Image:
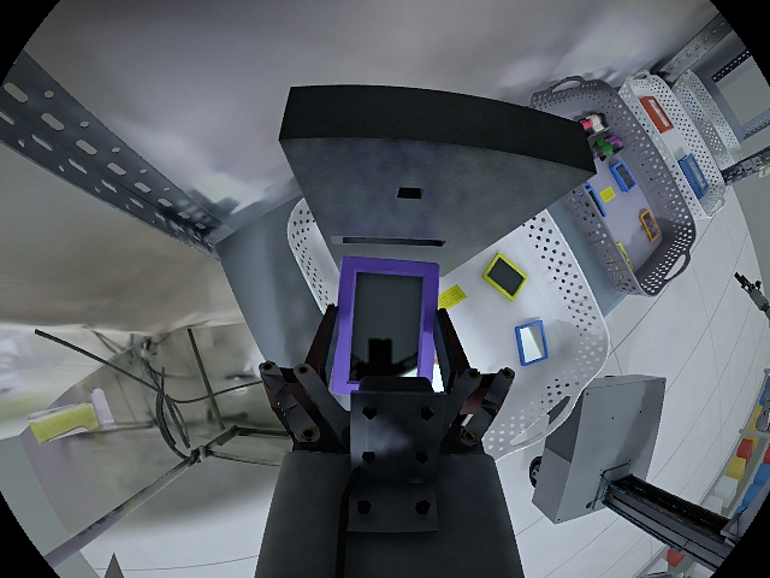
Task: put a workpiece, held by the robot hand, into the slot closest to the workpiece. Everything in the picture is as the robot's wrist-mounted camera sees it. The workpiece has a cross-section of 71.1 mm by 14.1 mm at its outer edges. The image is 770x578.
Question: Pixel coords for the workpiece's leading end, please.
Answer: (390, 260)
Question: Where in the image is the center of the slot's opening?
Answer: (394, 241)
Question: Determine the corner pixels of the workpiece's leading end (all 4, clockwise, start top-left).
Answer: (341, 254), (440, 262), (436, 265), (343, 258)
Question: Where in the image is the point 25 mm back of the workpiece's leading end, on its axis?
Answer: (388, 294)
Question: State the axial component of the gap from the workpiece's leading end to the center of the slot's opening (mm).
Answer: 11.6
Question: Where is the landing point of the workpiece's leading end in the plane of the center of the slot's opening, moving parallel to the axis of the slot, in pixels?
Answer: (391, 244)
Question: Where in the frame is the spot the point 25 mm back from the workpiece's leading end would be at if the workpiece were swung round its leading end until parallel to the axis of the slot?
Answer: (390, 294)
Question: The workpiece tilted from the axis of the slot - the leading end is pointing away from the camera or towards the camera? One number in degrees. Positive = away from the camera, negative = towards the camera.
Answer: -1
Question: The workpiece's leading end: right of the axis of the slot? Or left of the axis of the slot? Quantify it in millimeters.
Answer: 2.3 mm left
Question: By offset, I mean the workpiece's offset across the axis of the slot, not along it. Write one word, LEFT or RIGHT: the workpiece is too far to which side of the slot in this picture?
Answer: LEFT
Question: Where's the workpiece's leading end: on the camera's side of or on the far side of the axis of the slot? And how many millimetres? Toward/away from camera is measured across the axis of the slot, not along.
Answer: Hard to tell from this view: somewhere between 2.0 mm to the far side and 15.0 mm to the far side. A closer look or another angle would help.
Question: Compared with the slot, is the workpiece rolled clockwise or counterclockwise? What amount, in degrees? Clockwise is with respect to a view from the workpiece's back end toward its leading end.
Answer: 2° counterclockwise
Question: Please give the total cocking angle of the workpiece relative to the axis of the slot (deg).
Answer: 3
